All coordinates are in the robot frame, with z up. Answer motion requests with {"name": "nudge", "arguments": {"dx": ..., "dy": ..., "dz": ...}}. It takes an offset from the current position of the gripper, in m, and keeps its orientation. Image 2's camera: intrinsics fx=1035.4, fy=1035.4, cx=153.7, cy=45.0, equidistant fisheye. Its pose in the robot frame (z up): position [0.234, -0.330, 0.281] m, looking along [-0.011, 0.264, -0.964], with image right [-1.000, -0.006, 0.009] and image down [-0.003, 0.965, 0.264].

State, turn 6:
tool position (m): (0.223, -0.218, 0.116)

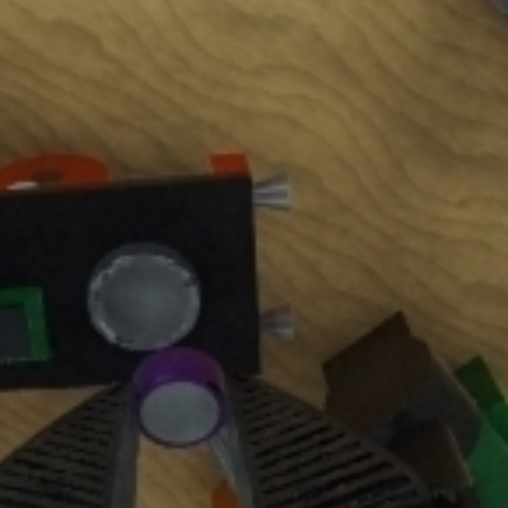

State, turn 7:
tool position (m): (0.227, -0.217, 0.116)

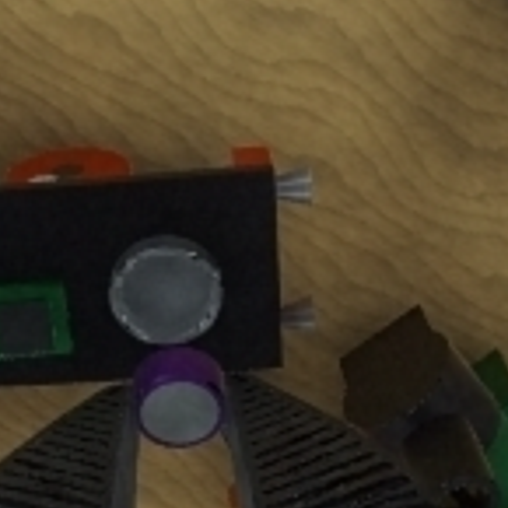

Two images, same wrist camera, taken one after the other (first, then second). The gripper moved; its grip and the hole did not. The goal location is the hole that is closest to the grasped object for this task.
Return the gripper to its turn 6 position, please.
{"name": "nudge", "arguments": {"dx": -0.004, "dy": -0.001, "dz": 0.000}}
